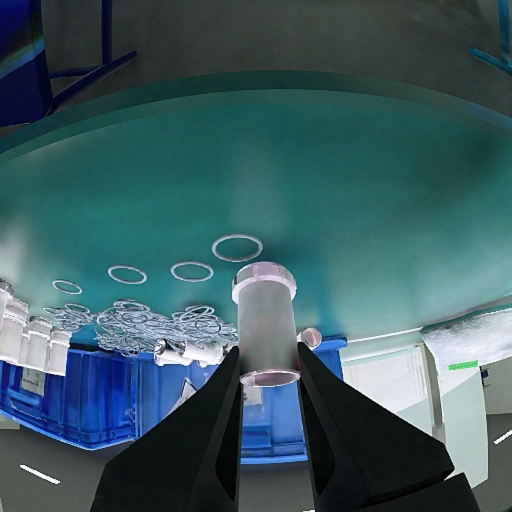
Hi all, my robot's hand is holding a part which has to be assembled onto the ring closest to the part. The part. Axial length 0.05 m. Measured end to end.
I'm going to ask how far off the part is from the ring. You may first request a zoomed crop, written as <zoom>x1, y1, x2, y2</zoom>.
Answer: <zoom>110, 190, 360, 440</zoom>
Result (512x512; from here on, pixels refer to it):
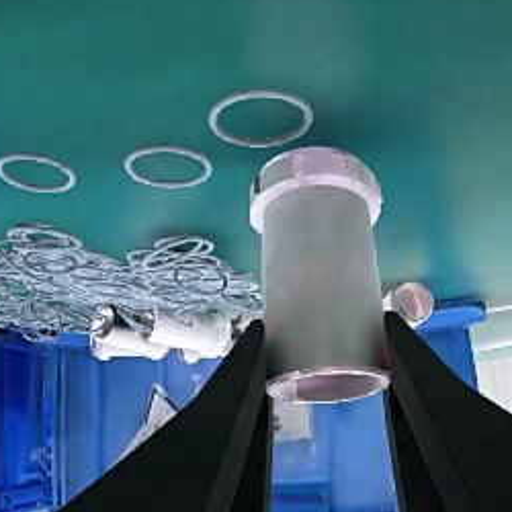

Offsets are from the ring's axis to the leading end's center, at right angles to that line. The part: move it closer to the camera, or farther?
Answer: Closer

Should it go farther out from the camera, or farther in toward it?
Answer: Farther in toward the camera, 10.8 mm.

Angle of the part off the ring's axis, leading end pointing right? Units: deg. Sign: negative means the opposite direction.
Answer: 1

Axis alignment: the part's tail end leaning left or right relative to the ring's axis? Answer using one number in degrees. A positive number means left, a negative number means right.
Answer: 1

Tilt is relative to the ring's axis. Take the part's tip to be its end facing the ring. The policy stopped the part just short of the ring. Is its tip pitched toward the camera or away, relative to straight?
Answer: Its tip is pitched away from the camera.

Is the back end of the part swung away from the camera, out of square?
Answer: No
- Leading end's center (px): x=312, y=180
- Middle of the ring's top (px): x=260, y=122
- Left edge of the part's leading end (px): x=257, y=183
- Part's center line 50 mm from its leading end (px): x=328, y=387
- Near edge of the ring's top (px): x=256, y=93
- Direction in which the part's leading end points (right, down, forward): [-0.04, -0.74, 0.67]
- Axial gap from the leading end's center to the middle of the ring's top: 10.5 mm
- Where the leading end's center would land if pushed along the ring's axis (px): x=309, y=142
